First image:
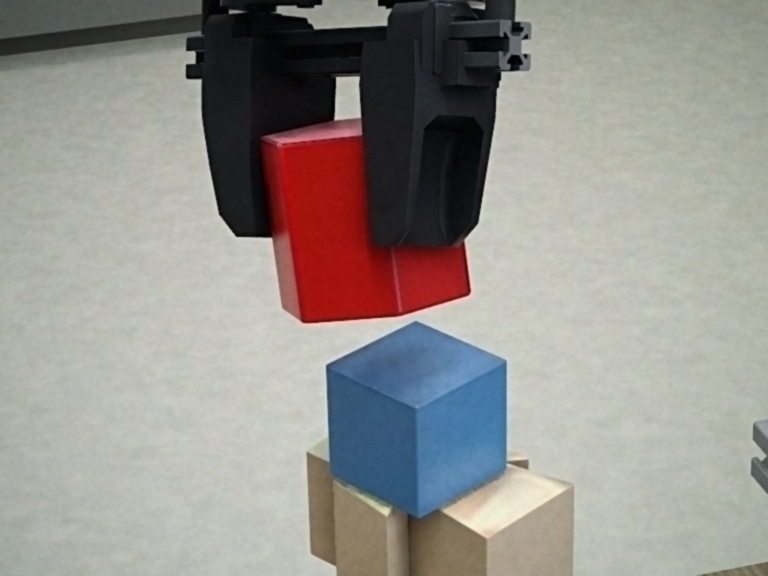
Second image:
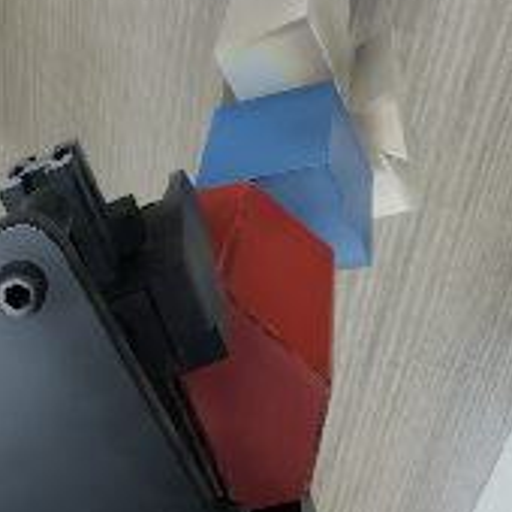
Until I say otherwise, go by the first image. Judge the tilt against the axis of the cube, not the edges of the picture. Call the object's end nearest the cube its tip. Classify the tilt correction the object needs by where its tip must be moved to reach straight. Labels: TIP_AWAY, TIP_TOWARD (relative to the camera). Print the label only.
TIP_AWAY
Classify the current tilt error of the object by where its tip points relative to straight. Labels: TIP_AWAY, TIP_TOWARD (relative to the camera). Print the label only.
TIP_TOWARD
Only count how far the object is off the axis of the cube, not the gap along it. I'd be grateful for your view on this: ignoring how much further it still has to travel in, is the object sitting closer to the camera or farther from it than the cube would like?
closer
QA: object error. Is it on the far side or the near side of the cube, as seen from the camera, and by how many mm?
Near side, 2 mm
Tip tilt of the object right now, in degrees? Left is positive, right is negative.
-6.0°
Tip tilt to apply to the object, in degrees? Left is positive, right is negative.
+6.0°
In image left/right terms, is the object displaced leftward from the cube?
Yes
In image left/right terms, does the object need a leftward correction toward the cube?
No
